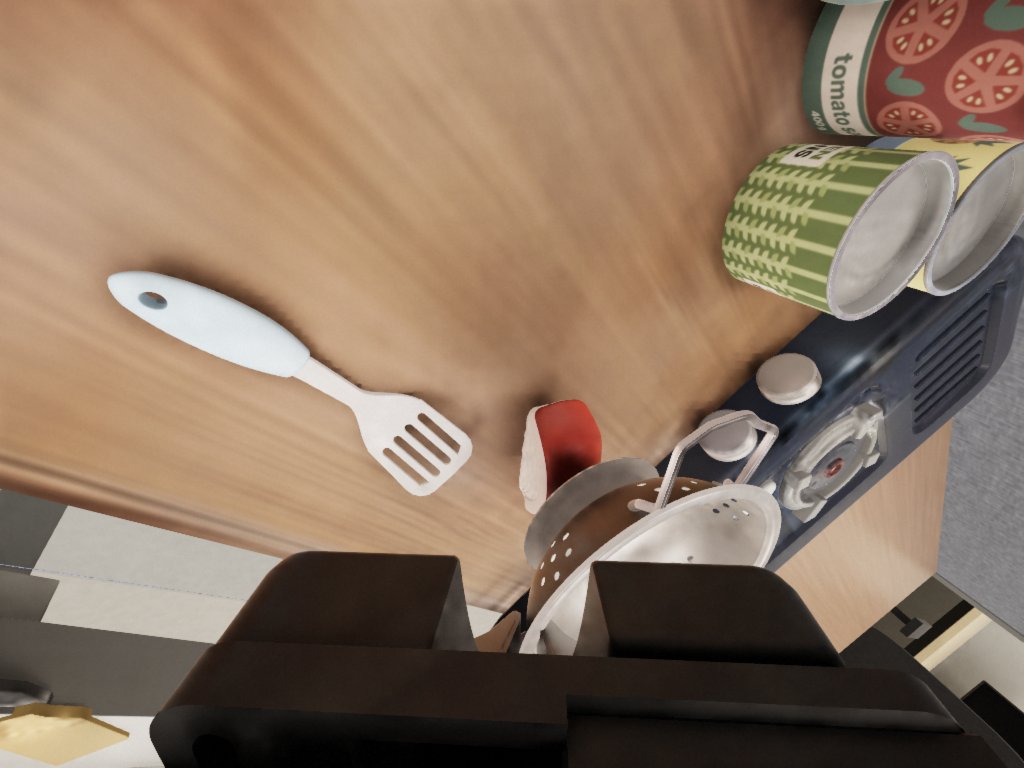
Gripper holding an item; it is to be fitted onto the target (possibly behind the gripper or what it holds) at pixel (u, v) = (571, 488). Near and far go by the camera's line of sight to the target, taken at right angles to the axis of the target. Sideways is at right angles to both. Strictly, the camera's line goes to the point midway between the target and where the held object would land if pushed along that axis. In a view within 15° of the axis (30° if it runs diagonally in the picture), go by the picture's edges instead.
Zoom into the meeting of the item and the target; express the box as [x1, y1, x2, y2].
[480, 390, 710, 620]
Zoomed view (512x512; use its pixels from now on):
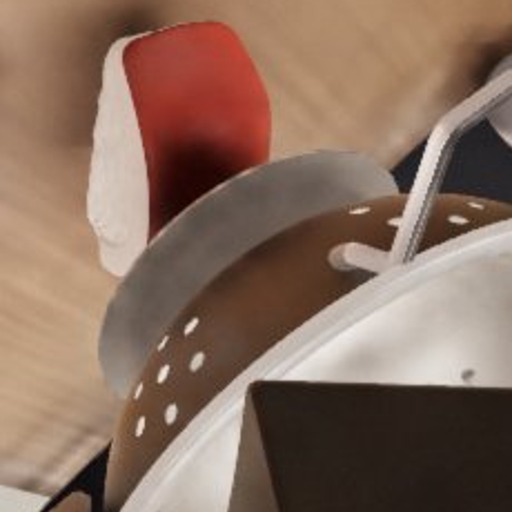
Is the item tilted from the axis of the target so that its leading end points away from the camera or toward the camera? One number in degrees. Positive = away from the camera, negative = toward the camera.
0
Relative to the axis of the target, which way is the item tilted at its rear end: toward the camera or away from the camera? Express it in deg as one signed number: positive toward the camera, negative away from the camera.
0
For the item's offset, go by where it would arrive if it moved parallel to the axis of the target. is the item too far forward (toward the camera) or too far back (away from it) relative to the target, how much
too far forward, 4.2 mm
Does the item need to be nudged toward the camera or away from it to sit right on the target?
Away from it
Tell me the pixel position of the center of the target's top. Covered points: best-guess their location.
[204, 220]
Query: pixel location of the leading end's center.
[254, 285]
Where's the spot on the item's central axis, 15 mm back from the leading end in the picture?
[305, 353]
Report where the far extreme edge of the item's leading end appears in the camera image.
[305, 354]
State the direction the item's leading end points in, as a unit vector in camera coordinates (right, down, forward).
[-0.39, -0.50, 0.77]
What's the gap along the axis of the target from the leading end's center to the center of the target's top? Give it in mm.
19.8 mm
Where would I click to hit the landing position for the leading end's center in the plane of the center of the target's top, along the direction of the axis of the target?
[197, 208]
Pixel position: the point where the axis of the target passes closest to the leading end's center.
[260, 297]
